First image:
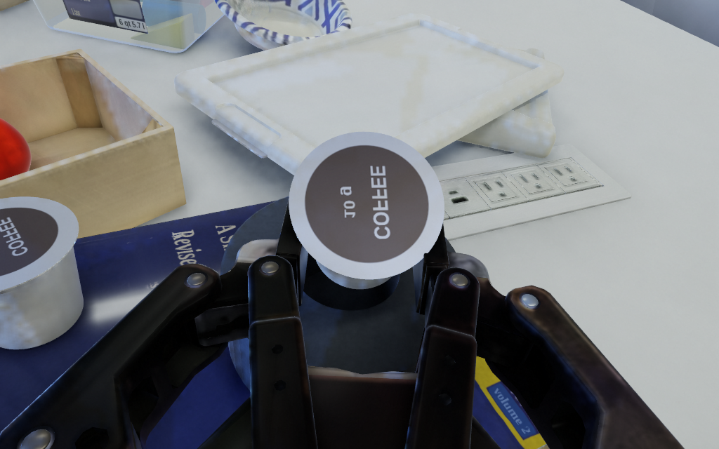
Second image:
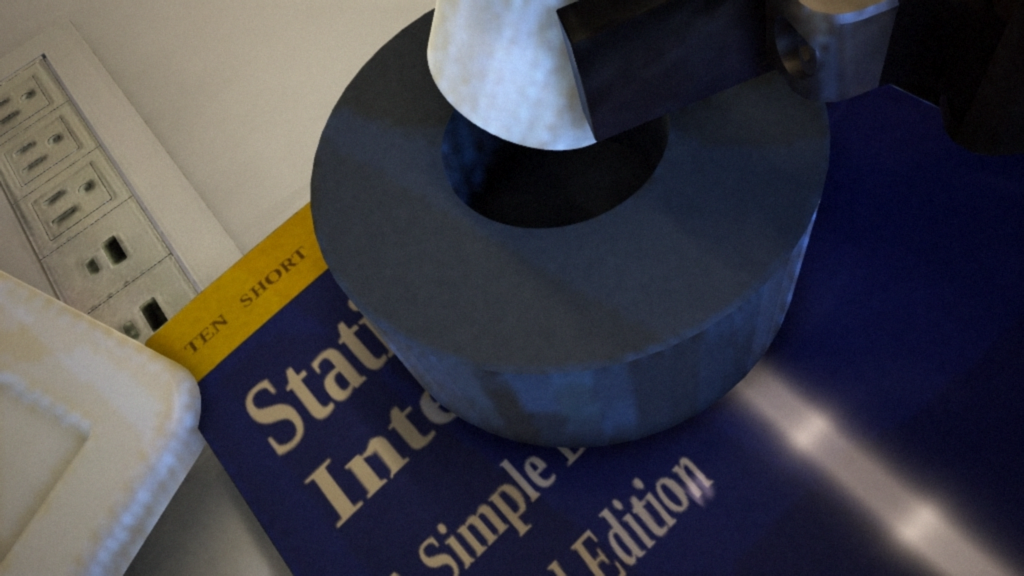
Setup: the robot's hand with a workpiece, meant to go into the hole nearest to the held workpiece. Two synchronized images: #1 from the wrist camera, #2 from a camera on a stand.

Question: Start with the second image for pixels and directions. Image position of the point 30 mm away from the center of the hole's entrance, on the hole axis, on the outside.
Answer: (524, 6)

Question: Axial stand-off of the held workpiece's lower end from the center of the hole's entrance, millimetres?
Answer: 12 mm

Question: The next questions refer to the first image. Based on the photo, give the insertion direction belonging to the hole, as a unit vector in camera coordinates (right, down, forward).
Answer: [-0.12, 0.72, 0.68]

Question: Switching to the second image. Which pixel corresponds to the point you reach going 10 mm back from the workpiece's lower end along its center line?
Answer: (544, 33)

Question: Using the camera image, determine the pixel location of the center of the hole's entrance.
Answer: (552, 132)

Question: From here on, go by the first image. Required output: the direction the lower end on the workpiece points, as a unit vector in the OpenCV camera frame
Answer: [-0.05, 0.31, 0.95]

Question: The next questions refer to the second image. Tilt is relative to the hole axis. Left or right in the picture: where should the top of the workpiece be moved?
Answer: Left

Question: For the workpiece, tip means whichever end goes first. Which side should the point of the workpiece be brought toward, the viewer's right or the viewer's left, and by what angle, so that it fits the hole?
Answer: The viewer's right, 29°

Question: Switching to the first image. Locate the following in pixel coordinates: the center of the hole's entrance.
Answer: (346, 265)

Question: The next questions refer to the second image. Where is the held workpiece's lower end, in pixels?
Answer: (526, 77)

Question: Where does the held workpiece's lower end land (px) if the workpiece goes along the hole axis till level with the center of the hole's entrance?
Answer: (537, 122)

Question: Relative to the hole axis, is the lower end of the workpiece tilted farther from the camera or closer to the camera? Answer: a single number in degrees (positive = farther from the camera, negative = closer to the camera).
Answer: -1

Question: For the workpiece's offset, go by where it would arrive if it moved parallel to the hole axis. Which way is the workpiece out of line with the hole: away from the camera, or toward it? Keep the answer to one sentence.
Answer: It is out of line away from the camera.

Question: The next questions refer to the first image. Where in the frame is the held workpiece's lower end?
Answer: (359, 243)

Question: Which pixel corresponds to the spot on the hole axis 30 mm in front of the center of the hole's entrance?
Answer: (354, 212)

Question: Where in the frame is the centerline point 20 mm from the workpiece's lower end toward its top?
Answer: (362, 228)

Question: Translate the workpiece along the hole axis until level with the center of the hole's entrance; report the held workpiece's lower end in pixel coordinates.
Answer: (355, 263)

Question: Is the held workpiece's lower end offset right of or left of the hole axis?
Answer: Right

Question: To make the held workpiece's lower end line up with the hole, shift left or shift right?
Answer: Left

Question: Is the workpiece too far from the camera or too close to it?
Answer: Too far from the camera, by 2 mm.

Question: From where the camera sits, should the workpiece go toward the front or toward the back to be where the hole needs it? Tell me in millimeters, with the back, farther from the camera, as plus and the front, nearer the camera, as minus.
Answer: -2 mm
